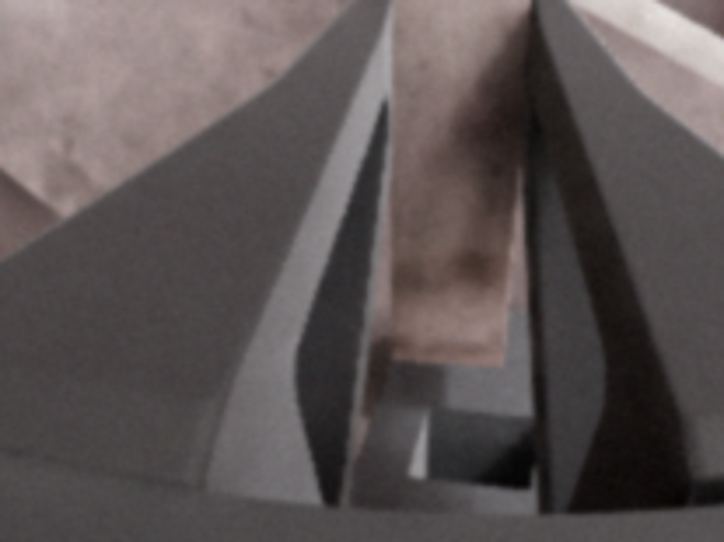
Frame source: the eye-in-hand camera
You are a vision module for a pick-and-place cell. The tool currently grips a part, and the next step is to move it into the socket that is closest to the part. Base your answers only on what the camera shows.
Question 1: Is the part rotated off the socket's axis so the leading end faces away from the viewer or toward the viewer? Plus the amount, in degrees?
Away, 9°

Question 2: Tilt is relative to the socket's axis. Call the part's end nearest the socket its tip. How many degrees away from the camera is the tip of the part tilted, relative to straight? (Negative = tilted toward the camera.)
9°

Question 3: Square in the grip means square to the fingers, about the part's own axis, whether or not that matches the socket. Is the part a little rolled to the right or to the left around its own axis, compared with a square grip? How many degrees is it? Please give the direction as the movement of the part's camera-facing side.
Left, 2°
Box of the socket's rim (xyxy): [407, 406, 539, 490]

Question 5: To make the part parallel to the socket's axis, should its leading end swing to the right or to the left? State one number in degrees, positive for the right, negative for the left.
0

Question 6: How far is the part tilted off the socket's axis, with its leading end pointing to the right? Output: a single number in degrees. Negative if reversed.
0
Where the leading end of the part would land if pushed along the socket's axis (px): (446, 404)

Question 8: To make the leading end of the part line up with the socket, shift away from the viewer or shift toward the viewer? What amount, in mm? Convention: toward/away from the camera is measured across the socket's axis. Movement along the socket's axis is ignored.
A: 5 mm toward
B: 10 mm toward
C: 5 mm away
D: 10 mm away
B

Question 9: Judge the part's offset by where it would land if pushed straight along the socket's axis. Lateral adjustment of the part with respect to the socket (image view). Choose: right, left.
Right

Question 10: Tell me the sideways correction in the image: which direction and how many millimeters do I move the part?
Right, 5 mm
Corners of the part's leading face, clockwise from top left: (401, 292), (504, 298), (503, 368), (391, 362)
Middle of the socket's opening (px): (476, 447)
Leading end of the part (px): (450, 329)
